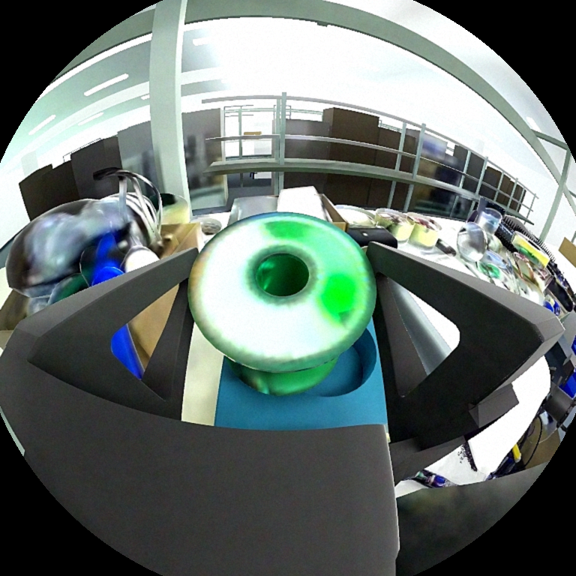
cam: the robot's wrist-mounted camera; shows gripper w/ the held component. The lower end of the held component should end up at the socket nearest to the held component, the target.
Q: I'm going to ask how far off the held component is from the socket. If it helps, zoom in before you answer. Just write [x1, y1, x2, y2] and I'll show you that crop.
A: [80, 200, 430, 550]
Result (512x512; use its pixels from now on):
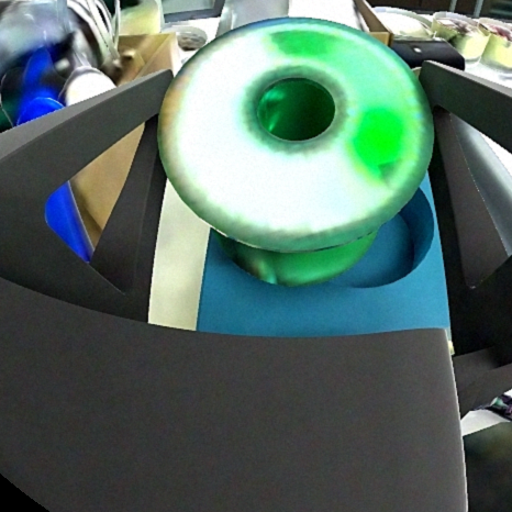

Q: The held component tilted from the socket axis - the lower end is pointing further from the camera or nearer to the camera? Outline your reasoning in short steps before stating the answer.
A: If it were straight, the held component would be seen about 36° from end-on
It's seen about 20° from end-on
Its back end leans 36 - 20 = 16° nearer to the camera, so its lower end points further from the camera
=> Further

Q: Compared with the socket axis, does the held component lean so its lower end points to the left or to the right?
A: Left

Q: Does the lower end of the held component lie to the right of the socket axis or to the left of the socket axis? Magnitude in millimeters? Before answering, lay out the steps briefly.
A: Lower end at (295, 199), socket at (358, 212)
Gap along the axis ≈ 13.0 mm
Pushed straight in, it lands at (294, 214)
Its miss has a component of 62.3 px to the left
Scale that way ≈ 2.02 px/mm
Offset = 62.3 / 2.02 = 30.8 mm
=> Left, 30.8 mm

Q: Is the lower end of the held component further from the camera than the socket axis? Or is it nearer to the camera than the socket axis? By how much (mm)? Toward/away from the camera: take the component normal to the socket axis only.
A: Nearer, 7.2 mm

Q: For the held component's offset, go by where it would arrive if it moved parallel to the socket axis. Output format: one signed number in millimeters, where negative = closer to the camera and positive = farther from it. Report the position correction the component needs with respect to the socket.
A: 7.2
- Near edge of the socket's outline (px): (350, 287)
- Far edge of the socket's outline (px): (362, 155)
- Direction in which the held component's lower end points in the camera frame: [-0.03, 0.54, 0.84]
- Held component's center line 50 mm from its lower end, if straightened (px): (297, 114)
